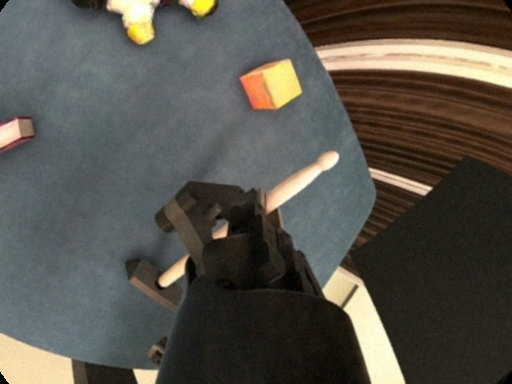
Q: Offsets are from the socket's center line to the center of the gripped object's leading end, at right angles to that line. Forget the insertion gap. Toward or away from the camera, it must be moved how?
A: Toward the camera
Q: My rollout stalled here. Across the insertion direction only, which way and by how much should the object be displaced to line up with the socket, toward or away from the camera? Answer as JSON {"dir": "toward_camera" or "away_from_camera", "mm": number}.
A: {"dir": "toward_camera", "mm": 5}
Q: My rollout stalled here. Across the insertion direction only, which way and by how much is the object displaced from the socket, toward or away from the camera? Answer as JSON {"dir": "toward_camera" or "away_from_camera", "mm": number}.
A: {"dir": "away_from_camera", "mm": 5}
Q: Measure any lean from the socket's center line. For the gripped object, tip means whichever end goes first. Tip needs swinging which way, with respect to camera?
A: Toward the camera.
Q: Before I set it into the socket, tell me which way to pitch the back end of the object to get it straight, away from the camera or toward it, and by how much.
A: Away from the camera by 1.6°
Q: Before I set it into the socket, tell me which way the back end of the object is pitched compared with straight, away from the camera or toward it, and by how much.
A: Toward the camera by 1.6°
